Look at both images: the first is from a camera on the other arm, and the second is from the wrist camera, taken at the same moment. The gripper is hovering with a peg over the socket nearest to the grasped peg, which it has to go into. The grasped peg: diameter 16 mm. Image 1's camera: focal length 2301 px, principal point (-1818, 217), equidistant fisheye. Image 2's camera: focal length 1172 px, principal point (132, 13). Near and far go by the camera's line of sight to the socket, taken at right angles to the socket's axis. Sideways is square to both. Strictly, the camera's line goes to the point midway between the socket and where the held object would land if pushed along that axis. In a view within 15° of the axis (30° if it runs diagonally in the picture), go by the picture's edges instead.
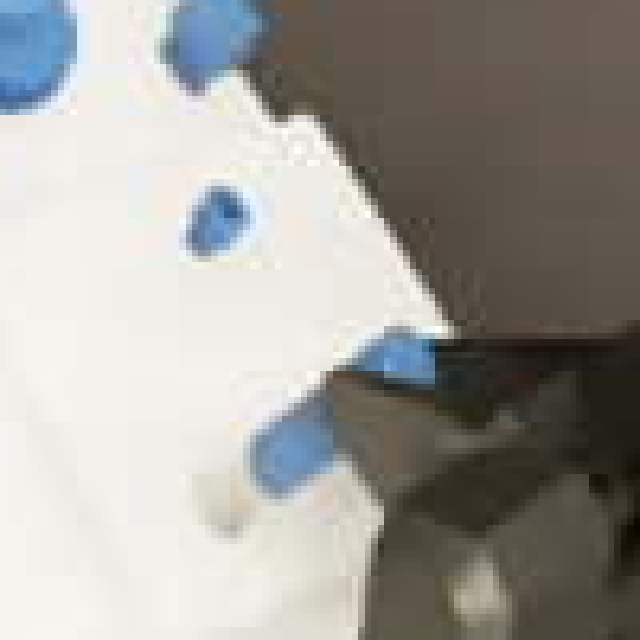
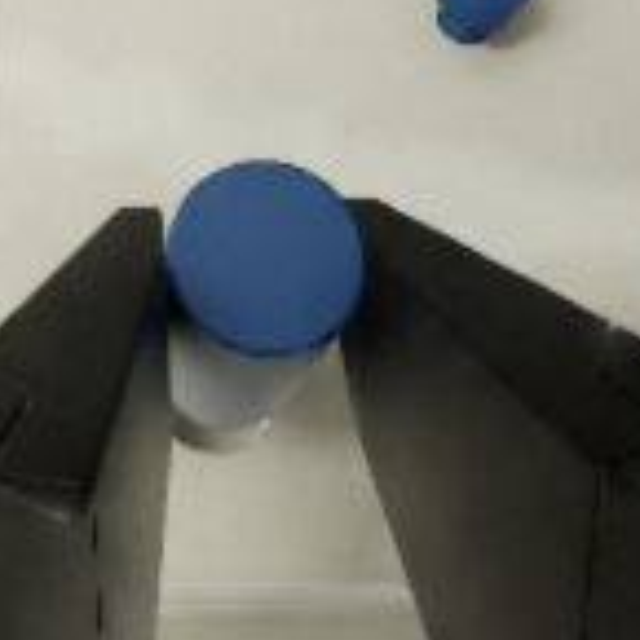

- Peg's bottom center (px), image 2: (227, 359)
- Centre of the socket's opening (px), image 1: (219, 503)
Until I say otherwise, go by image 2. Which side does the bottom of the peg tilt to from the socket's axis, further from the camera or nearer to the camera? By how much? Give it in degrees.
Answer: 8.3° further
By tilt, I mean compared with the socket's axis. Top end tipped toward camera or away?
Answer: toward
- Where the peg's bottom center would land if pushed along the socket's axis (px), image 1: (222, 513)
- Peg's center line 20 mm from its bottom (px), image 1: (327, 424)
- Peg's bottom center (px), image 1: (272, 464)
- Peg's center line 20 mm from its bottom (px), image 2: (240, 325)
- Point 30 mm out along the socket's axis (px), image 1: (295, 427)
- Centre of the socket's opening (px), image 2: (212, 385)
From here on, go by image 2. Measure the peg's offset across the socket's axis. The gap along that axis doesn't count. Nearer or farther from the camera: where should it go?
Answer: farther
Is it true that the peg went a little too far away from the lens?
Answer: No
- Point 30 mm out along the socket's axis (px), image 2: (242, 308)
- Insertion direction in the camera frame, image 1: [0.10, 0.60, 0.80]
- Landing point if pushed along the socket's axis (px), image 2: (209, 404)
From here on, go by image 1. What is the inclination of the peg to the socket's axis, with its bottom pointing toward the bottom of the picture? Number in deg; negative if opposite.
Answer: -6.5
